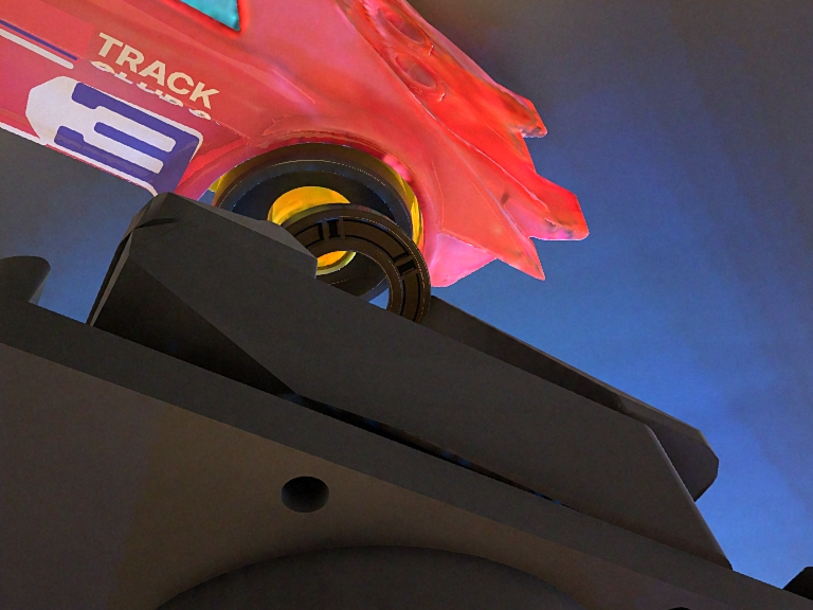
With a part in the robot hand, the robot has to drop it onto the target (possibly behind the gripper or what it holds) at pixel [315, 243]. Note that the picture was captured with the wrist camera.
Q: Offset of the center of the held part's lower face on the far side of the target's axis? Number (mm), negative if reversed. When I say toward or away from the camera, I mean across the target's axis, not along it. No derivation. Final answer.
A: 3.9

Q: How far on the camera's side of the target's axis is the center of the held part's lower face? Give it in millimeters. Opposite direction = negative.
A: -3.9

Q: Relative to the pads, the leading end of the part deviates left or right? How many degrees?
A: Can't tell exactly from this view: somewhere between 11° left and 41° right. A closer look or another angle would help.

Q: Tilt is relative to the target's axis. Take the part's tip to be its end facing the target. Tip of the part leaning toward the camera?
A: No

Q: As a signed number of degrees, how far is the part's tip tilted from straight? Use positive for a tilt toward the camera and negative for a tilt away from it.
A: -25°

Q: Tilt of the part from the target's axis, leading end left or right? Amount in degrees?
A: Left, 5°

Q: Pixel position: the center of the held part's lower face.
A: [338, 287]

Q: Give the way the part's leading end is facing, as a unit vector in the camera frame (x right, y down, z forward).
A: [-0.20, -0.31, 0.93]

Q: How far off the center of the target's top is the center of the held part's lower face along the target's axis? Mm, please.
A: 11.1 mm

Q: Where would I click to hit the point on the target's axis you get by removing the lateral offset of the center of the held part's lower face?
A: [316, 275]

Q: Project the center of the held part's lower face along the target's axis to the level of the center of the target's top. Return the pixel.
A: [336, 255]
